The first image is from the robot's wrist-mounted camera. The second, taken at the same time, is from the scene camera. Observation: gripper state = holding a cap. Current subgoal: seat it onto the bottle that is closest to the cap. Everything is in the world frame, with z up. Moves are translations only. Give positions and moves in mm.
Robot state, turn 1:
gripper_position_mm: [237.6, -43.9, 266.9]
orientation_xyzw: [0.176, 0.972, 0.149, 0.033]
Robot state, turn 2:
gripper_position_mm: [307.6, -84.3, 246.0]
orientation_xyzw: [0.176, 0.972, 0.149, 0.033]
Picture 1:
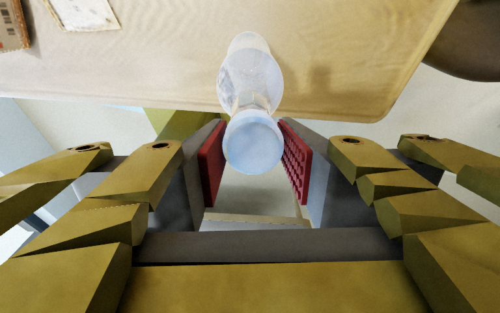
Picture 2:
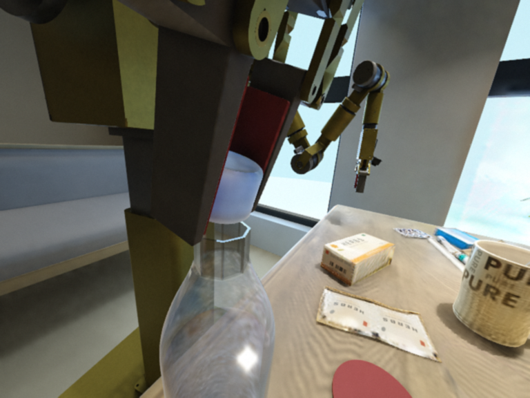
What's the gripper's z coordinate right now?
246.0 mm
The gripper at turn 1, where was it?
[237.6, -43.9, 266.9]
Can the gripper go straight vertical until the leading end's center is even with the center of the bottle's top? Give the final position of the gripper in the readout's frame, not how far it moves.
[307.6, -84.3, 234.7]
